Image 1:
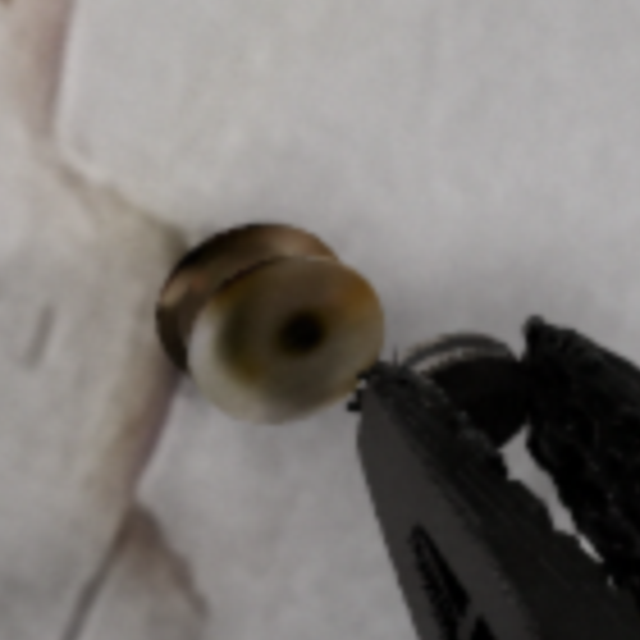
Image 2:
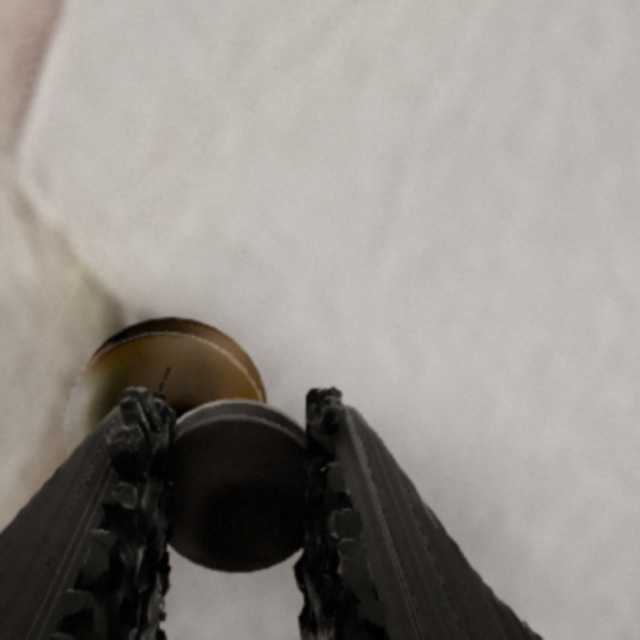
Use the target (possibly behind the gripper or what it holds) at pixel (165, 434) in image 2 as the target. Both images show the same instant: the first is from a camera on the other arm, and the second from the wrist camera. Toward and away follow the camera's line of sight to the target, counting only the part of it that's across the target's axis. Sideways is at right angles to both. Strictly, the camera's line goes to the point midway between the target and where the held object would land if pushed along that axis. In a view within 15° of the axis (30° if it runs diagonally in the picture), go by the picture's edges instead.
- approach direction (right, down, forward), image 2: [0.00, -0.11, 0.99]
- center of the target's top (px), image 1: (288, 342)
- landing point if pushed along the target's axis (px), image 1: (356, 312)
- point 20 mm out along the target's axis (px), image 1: (390, 442)
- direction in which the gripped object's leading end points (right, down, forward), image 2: [0.01, -0.28, 0.96]
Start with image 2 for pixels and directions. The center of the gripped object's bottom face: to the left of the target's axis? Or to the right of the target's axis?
right
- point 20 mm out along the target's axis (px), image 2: (146, 507)
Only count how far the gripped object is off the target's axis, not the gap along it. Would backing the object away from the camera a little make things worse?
No
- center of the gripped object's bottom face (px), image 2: (237, 474)
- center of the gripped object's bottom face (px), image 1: (439, 387)
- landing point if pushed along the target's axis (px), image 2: (240, 422)
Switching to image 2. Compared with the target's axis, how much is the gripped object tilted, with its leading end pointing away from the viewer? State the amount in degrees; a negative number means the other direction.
-10
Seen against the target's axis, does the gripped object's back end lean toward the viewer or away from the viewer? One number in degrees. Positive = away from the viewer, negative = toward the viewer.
10
